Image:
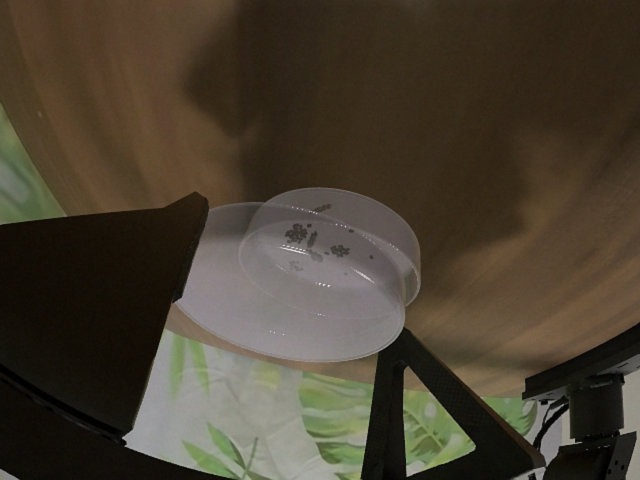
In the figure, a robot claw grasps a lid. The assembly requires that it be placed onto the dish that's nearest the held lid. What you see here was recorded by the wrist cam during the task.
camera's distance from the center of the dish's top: 15.1 cm
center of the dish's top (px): [326, 281]
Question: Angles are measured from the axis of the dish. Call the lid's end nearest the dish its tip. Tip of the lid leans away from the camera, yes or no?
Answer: Yes
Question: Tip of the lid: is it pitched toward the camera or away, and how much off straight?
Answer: Away, 5°
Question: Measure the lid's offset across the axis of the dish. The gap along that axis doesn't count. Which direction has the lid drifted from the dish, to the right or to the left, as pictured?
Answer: It has drifted to the left.
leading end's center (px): [285, 289]
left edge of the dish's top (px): [237, 258]
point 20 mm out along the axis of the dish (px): [318, 319]
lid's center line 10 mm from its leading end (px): [279, 312]
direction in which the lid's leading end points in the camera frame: [0.14, -0.75, 0.65]
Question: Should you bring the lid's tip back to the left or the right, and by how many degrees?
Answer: The right, 3°
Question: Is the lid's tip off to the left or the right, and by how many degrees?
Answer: The left, 3°
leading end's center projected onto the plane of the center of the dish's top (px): [296, 249]
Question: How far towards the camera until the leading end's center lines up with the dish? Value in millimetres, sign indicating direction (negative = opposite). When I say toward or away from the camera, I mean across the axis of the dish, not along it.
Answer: -21
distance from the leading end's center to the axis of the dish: 27 mm
